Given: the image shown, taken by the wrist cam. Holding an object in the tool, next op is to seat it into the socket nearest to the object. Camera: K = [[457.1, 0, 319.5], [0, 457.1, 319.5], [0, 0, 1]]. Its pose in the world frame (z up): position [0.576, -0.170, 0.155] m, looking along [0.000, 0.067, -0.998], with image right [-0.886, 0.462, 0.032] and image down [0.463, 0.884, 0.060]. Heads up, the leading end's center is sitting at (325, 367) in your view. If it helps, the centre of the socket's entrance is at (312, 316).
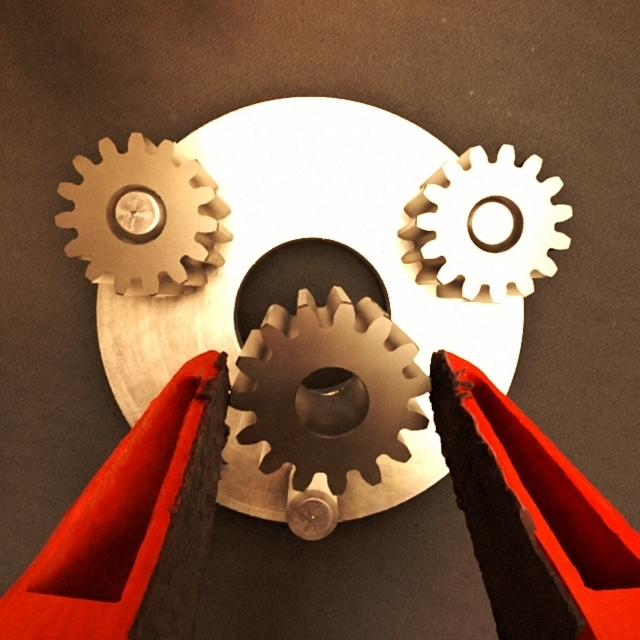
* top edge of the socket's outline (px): (312, 236)
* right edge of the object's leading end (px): (406, 366)
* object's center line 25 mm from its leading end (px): (331, 402)
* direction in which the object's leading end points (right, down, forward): [-0.04, -0.19, 0.98]
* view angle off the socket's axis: 3 degrees
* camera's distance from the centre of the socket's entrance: 14.7 cm
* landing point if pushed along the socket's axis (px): (321, 352)
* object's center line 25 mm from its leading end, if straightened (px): (330, 386)
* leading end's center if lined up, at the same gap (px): (314, 322)
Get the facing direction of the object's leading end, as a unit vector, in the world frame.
[-0.05, -0.12, -0.99]
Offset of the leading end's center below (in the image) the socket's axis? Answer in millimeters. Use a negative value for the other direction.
11.7
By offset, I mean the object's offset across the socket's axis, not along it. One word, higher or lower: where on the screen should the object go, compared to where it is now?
higher
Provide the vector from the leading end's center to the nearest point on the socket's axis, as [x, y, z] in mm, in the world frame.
[-2.9, -11.6, 0.0]
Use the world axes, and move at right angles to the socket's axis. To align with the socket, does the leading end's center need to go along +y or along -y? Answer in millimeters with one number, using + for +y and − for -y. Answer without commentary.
-11.6
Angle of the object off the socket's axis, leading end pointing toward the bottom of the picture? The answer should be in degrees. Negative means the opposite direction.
-7
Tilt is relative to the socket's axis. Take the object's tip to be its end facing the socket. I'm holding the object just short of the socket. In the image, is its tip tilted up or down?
Up
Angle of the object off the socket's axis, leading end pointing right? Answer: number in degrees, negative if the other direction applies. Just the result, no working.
0
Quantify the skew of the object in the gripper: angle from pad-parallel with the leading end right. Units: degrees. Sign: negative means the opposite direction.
0
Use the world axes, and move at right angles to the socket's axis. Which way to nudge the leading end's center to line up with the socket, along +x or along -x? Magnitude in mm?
-x, 2.9 mm
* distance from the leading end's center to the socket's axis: 12.0 mm
